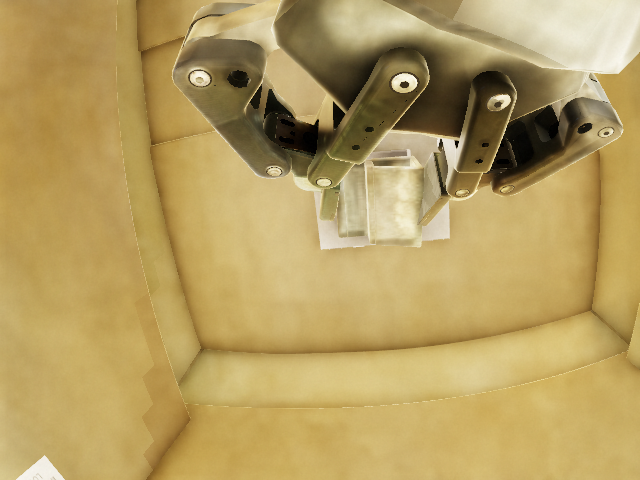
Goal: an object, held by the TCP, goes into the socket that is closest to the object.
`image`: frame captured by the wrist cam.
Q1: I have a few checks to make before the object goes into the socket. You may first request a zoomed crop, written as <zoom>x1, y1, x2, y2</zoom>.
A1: <zoom>300, 110, 480, 290</zoom>
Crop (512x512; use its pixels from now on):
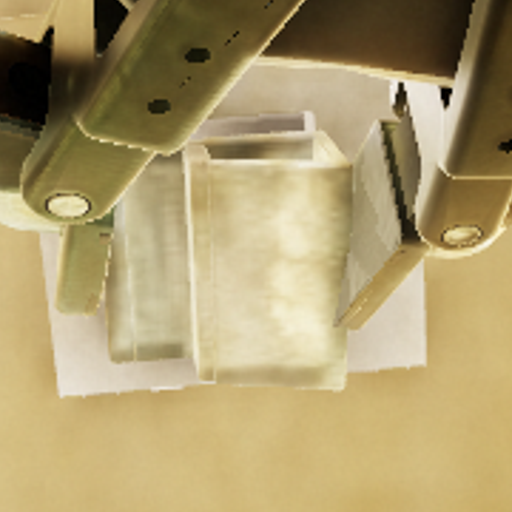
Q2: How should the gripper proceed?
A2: Tilt the object's rear end 5 deg to the left and 15 deg toward the top of the picture, pivoting on its leading end. Shift the object 2.1 mm to the right and 0.9 mm toward the top of the picture. Then slide it straight in.
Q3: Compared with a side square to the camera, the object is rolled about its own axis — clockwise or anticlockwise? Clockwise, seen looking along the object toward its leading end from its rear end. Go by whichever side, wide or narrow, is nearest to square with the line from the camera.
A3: clockwise
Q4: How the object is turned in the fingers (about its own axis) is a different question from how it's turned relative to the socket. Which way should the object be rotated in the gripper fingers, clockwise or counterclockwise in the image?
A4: Clockwise
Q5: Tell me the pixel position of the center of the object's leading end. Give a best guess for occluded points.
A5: [213, 246]
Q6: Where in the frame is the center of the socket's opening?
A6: [217, 228]
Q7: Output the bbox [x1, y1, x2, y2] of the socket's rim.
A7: [99, 111, 327, 342]
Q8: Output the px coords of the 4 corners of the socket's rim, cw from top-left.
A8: [99, 129], [313, 111], [327, 324], [122, 342]
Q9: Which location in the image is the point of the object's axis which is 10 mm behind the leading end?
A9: [221, 270]
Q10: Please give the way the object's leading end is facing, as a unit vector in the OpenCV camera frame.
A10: [0.01, -0.53, 0.85]
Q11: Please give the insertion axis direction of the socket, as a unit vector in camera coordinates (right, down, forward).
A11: [0.09, -0.29, 0.95]
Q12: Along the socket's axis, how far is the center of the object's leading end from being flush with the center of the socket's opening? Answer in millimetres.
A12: Can't tell exactly when looking along the axis: about 5 to 26 mm. A side view would settle it.
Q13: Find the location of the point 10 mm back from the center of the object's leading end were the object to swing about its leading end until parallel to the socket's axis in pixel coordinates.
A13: [217, 255]
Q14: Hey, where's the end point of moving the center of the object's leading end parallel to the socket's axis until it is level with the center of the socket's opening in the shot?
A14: [206, 232]
